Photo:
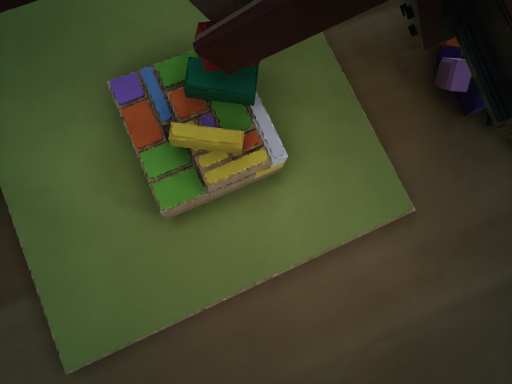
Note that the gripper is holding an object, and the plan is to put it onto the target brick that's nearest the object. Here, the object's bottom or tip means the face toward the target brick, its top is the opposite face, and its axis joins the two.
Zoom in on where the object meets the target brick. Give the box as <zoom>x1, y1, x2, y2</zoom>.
<zoom>160, 0, 290, 130</zoom>
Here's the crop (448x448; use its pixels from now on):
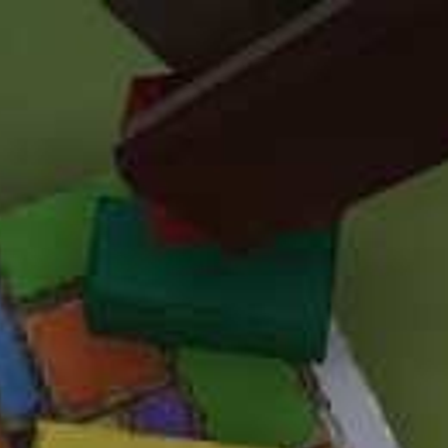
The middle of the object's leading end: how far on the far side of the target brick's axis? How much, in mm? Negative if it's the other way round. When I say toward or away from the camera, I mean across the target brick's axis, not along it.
5.2
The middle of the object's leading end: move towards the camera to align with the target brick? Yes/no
Yes
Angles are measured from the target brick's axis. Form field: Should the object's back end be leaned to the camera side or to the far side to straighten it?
The back end should be leaned 4.9° to the camera side.
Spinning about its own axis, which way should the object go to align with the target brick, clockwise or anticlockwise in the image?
It should go clockwise.
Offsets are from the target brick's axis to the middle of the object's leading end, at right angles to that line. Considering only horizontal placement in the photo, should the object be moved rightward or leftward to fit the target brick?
It should be moved leftward.
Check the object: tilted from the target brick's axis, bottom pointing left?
Yes
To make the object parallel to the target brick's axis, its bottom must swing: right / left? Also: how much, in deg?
Right, 14.6°
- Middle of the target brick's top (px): [212, 258]
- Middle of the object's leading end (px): [230, 179]
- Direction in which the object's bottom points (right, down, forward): [-0.32, 0.28, 0.91]
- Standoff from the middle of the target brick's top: 9.8 mm
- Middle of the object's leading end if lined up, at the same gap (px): [210, 218]
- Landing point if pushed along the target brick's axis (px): [230, 221]
